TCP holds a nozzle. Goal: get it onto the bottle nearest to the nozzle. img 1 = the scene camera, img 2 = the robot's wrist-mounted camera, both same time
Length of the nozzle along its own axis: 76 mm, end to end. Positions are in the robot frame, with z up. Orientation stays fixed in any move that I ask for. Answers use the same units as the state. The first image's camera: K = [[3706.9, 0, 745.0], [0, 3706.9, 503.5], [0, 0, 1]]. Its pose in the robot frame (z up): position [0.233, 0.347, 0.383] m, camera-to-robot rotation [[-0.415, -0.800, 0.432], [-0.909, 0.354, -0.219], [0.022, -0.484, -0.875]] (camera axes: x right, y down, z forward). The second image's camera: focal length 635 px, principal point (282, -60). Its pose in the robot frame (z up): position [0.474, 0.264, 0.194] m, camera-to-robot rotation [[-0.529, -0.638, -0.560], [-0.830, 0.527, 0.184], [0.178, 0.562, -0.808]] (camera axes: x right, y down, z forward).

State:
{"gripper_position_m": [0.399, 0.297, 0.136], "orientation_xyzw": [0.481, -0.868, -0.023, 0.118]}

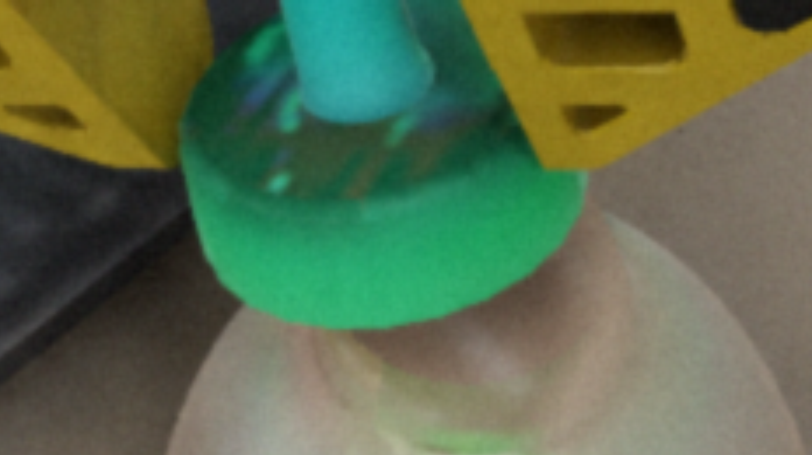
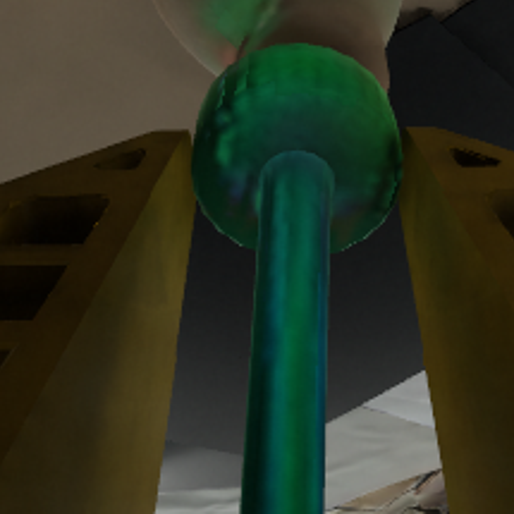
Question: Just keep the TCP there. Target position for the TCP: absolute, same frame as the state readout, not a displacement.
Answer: [0.399, 0.297, 0.136]
